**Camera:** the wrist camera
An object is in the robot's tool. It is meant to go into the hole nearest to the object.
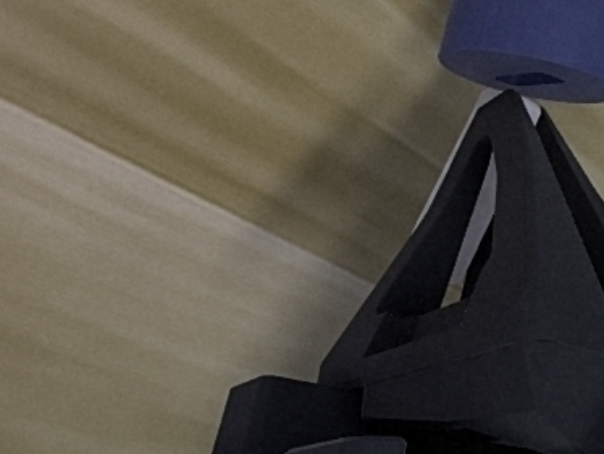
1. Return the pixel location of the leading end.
(513, 96)

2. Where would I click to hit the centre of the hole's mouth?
(527, 79)

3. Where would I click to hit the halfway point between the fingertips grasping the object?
(511, 107)

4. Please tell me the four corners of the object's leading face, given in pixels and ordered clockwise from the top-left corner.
(482, 85), (524, 95), (546, 108), (502, 97)

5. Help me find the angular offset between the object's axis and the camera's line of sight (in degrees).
82

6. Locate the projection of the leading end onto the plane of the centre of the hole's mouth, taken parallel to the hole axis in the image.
(516, 80)

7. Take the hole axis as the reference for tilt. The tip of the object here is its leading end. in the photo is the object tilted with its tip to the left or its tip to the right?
right

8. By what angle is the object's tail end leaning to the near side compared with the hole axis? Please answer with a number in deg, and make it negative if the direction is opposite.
-2

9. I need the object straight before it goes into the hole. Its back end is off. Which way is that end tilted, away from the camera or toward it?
Away from the camera.

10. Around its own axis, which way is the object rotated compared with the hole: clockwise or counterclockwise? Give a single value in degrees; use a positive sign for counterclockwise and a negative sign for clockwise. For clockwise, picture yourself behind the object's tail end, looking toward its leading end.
-1

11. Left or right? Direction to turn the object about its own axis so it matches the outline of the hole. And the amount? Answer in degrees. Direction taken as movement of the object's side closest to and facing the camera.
1 degree left

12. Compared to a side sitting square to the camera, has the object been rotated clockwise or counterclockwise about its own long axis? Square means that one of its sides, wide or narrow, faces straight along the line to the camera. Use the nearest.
clockwise

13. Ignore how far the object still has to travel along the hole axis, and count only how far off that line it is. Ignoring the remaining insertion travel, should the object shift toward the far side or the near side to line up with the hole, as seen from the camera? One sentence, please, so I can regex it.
It should shift toward the near side.

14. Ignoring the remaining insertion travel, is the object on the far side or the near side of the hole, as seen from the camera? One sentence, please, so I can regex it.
It is on the far side.
